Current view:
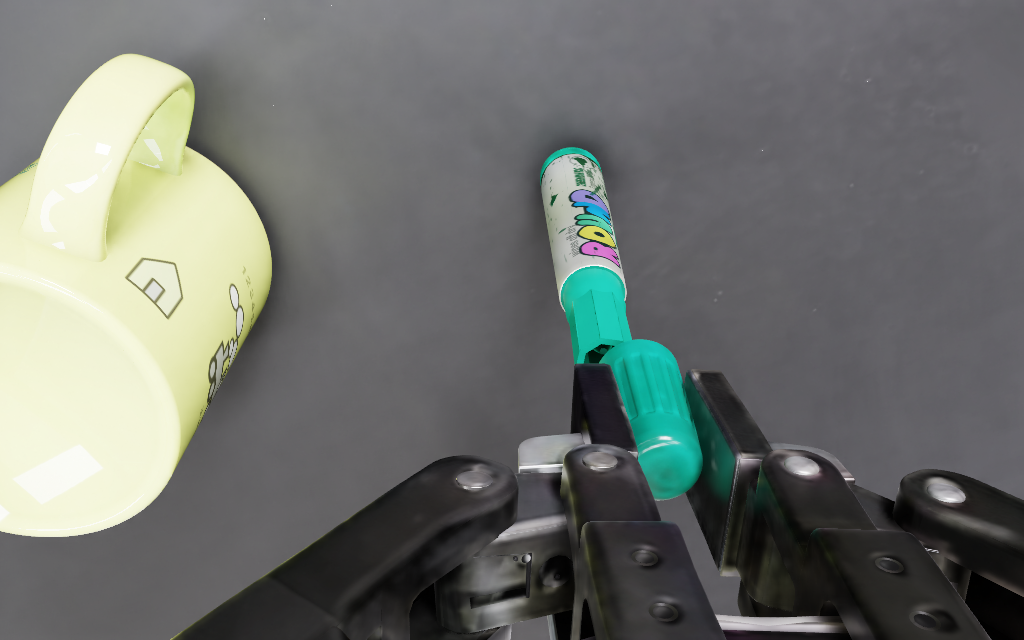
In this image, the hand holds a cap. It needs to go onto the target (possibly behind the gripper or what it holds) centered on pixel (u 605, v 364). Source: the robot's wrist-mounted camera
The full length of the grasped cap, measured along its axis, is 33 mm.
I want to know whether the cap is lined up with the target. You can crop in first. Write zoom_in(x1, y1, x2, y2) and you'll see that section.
zoom_in(530, 300, 740, 510)
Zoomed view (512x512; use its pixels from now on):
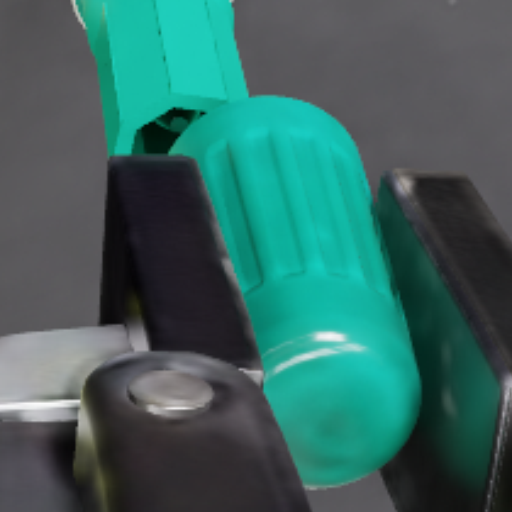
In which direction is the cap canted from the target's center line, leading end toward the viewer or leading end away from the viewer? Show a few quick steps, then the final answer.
Leading end at (258,184)
30 mm back along its center line: (314,397)
If it were straight, that would be at (313,412)
The difference has a component of 14.5 px toward the viewer
At about 10.81 px/mm, that's 14.5 / 10.81 = 1.3 mm
Its rear end leans asin(1.3 / 30) = 2° that way, so its leading end points away from the viewer
Answer: away
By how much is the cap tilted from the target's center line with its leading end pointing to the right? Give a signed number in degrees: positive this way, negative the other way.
-1
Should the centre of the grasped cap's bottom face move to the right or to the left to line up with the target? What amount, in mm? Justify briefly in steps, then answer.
Leading end at (258,184), target at (184,156)
Gap along the axis ≈ 4.6 mm
Pushed straight on, it lands at (251,155)
Its miss has a component of 65.9 px to the right
Scale that way ≈ 11.62 px/mm
Offset = 65.9 / 11.62 = 5.7 mm
Answer: 5.7 mm left
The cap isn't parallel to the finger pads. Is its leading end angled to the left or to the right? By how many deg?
1 deg right
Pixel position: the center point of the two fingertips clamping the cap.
(267,284)
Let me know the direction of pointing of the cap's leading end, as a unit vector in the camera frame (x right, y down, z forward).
[0.00, -0.45, 0.89]
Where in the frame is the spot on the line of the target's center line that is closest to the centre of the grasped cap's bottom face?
(190,185)
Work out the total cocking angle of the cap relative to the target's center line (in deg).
3
